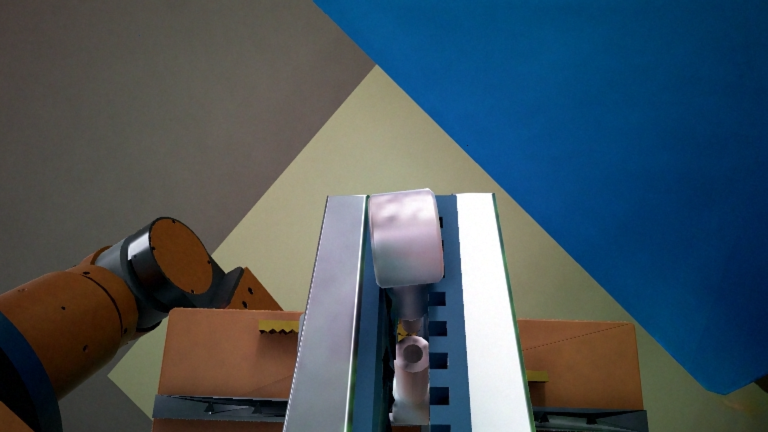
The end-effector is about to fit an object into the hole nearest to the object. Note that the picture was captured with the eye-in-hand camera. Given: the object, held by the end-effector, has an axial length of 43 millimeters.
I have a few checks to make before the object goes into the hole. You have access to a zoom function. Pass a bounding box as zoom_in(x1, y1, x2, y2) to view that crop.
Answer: zoom_in(290, 210, 480, 400)
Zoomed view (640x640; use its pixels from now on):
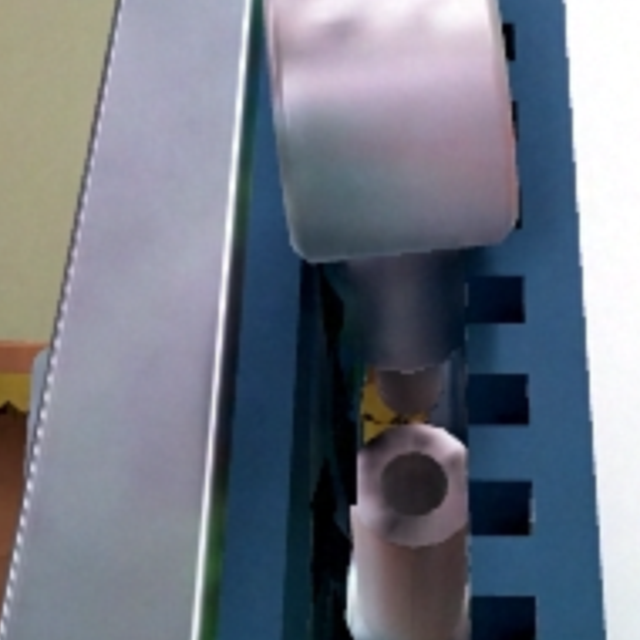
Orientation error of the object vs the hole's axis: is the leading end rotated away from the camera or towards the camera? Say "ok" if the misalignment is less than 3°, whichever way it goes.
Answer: away
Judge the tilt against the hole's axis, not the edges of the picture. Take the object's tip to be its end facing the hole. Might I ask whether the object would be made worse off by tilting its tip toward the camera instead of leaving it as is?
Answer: No
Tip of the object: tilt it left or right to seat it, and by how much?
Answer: Left by 3°
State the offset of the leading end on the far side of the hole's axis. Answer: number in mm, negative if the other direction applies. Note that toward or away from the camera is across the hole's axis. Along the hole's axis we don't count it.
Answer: +4
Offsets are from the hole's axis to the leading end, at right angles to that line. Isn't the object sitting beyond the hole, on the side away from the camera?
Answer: Yes
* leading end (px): (409, 385)
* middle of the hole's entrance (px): (413, 485)
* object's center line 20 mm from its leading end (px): (400, 261)
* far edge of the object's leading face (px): (414, 353)
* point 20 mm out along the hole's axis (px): (440, 320)
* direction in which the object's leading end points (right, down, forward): [0.06, 0.41, 0.91]
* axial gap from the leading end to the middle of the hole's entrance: 3 mm
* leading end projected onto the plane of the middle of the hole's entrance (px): (406, 408)
